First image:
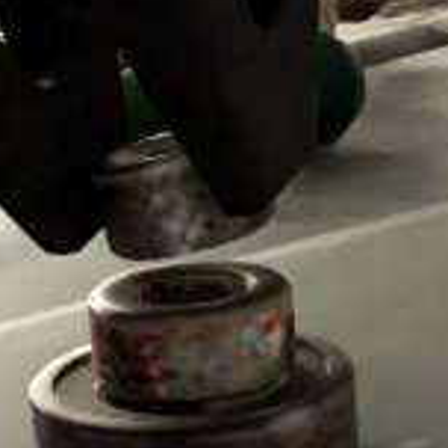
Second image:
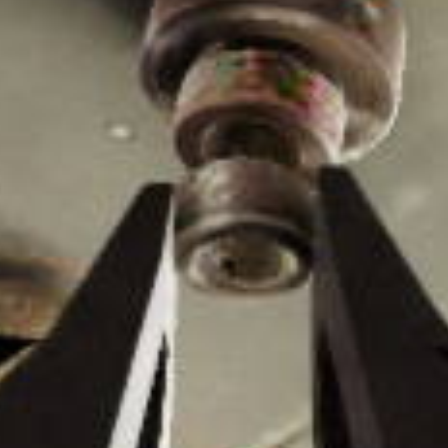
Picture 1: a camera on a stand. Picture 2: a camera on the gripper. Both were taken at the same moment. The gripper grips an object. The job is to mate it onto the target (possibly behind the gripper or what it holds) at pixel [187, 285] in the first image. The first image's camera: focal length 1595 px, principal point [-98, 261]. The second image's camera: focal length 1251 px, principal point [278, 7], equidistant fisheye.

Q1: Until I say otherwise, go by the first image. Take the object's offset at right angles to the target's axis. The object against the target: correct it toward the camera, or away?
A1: toward the camera
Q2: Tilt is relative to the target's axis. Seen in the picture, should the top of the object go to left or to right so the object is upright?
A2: right
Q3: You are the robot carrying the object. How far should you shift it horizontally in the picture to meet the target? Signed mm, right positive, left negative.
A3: -1 mm
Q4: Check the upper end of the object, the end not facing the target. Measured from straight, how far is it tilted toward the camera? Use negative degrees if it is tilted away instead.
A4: -2°
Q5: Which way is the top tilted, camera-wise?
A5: Away from the camera.
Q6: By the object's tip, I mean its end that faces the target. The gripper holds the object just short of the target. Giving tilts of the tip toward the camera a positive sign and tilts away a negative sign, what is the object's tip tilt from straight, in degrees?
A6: +2°
